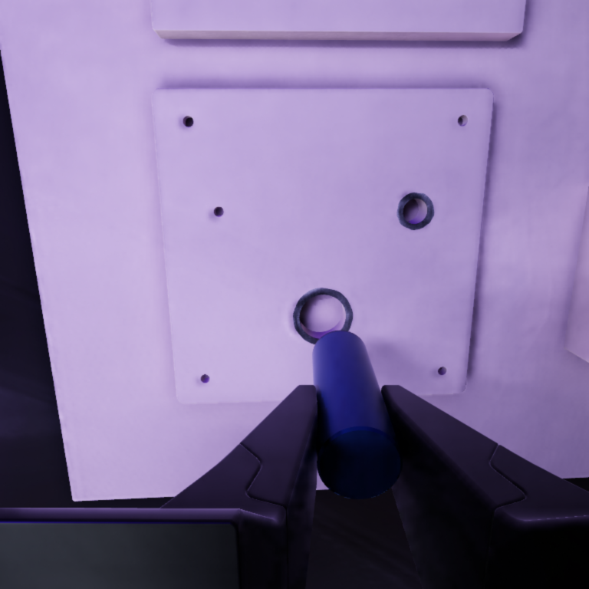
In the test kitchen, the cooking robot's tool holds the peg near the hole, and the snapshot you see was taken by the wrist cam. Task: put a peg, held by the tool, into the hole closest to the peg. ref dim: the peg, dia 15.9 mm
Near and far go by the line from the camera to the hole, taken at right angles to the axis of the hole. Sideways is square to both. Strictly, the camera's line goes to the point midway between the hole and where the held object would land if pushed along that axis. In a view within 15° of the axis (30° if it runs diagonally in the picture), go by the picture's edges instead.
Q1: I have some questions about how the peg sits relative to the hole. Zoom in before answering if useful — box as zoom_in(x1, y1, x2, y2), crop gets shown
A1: zoom_in(220, 250, 470, 500)
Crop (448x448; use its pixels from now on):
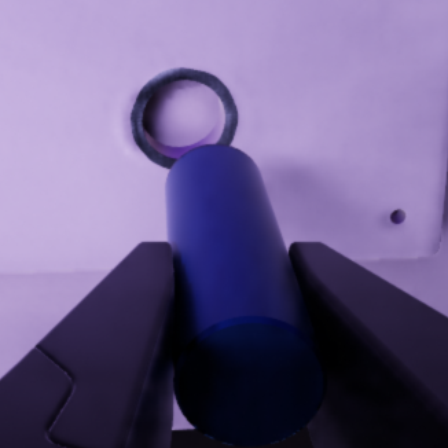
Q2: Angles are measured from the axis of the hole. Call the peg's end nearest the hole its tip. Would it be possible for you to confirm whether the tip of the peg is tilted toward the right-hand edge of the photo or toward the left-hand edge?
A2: It is tilted toward the right-hand edge.
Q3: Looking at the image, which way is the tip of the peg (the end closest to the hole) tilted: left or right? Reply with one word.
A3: right
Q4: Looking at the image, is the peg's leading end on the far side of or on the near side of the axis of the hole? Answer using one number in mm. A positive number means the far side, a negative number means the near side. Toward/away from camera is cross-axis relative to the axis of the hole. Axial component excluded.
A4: 0.4
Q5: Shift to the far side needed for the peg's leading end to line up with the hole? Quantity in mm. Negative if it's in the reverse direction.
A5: -0.4
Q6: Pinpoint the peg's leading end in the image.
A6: x=213, y=188
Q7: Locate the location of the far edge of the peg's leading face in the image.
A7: x=230, y=230
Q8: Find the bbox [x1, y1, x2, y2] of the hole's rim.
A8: [142, 80, 225, 160]
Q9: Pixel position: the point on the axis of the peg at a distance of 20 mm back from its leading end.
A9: x=225, y=248
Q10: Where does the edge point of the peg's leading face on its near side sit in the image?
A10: x=197, y=145
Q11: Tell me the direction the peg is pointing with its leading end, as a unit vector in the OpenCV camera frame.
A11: [0.02, -0.28, 0.96]
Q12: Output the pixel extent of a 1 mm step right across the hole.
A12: 4.9
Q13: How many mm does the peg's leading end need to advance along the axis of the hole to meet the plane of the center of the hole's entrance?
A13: 35.2 mm
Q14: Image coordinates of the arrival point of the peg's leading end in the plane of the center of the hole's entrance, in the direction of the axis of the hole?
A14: x=187, y=121
